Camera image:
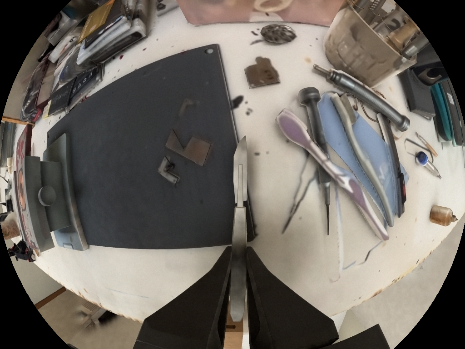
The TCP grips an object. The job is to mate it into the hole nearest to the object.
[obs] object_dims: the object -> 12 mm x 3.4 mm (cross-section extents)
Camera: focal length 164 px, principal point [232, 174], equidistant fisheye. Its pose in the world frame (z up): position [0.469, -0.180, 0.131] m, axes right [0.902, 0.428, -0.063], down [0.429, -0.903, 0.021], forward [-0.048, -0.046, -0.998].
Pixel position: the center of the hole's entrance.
[228, 326]
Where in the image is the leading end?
[236, 320]
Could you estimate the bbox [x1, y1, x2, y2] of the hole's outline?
[220, 324, 235, 328]
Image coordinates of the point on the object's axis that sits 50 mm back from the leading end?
[238, 275]
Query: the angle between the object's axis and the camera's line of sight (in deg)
42°
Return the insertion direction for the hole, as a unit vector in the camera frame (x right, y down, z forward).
[-0.01, 1.00, 0.02]
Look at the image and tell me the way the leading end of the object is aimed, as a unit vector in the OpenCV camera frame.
[-0.01, 1.00, -0.06]
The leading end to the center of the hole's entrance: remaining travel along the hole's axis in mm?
10.7 mm
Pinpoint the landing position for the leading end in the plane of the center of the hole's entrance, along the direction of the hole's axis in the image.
[236, 327]
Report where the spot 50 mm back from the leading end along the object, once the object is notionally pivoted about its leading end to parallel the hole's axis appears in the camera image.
[238, 278]
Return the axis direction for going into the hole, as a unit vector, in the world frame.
[0.42, -0.91, 0.00]
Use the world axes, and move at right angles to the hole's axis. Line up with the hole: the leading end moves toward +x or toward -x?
-x
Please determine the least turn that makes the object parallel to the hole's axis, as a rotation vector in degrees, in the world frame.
[4, 2, 0]
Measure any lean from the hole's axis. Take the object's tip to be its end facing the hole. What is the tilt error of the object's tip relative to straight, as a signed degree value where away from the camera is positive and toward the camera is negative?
-4°
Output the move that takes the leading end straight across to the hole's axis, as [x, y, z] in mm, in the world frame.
[-6.5, -3.0, -0.2]
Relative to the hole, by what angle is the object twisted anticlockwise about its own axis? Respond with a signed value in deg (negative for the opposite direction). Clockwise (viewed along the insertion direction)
+1
